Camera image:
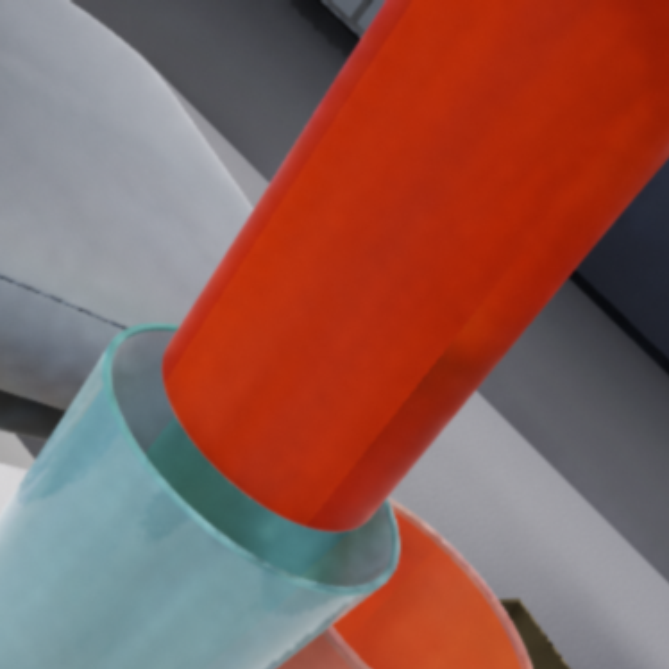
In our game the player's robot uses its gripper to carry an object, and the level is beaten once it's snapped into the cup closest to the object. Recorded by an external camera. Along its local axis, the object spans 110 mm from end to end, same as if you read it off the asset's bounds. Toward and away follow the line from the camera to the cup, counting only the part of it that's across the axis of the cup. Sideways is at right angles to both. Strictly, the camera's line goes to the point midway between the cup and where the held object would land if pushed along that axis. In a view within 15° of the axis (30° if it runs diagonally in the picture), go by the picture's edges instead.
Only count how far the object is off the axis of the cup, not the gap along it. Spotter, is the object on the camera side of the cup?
Yes
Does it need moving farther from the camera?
Yes.
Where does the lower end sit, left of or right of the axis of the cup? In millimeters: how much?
left, 0.7 mm
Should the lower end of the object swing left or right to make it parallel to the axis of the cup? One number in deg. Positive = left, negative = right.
0
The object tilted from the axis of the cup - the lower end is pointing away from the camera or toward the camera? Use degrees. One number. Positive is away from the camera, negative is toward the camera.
+1
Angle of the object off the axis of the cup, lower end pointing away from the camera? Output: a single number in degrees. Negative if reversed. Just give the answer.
+1
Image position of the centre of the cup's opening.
(259, 449)
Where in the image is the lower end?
(266, 433)
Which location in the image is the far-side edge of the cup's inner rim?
(305, 396)
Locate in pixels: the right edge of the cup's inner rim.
(393, 566)
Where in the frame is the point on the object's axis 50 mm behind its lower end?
(539, 125)
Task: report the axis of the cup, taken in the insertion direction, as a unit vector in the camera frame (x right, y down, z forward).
[-0.58, 0.68, 0.44]
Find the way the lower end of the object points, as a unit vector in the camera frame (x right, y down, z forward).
[-0.58, 0.67, 0.46]
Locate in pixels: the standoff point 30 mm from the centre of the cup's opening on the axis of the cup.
(408, 280)
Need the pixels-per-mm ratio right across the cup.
7.6
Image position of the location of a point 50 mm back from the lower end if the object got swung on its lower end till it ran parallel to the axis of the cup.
(538, 123)
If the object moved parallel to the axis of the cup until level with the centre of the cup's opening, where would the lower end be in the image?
(252, 450)
